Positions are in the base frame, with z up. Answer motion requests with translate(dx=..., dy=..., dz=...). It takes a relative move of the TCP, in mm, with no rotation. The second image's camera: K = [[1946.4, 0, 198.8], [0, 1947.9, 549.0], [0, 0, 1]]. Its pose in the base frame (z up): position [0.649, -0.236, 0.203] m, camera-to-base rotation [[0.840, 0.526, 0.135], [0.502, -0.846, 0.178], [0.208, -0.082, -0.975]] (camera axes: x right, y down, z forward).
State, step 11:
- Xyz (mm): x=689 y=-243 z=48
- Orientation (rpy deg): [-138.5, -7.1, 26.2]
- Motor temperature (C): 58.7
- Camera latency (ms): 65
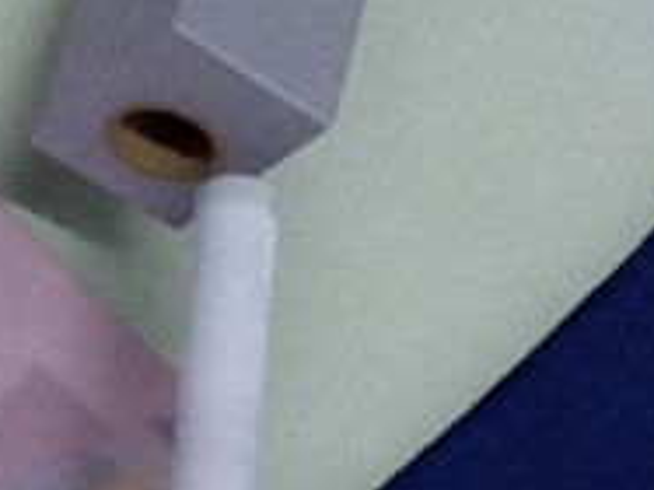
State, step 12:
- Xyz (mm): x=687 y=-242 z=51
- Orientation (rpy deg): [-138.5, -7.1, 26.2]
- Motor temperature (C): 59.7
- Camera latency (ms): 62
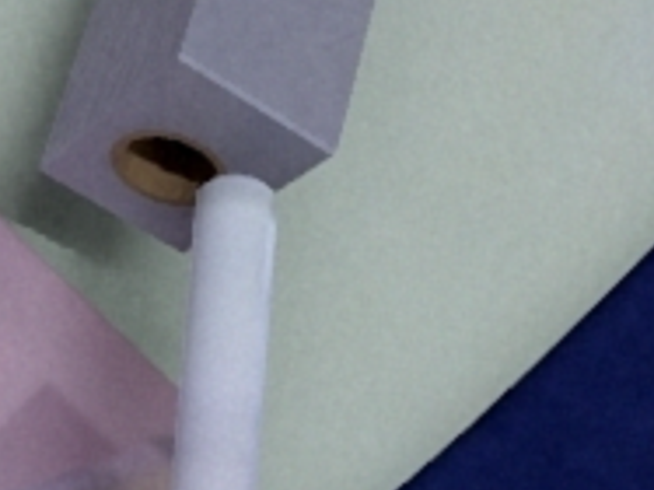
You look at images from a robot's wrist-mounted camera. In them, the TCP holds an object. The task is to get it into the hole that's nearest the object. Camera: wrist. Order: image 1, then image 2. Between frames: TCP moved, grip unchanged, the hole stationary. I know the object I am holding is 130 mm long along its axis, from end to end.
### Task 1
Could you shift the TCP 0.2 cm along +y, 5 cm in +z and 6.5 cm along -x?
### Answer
translate(dx=-65, dy=2, dz=50)
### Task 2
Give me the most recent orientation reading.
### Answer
[-138.5, -7.1, 26.2]
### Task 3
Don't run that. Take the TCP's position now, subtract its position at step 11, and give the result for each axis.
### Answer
x=-2 y=1 z=3
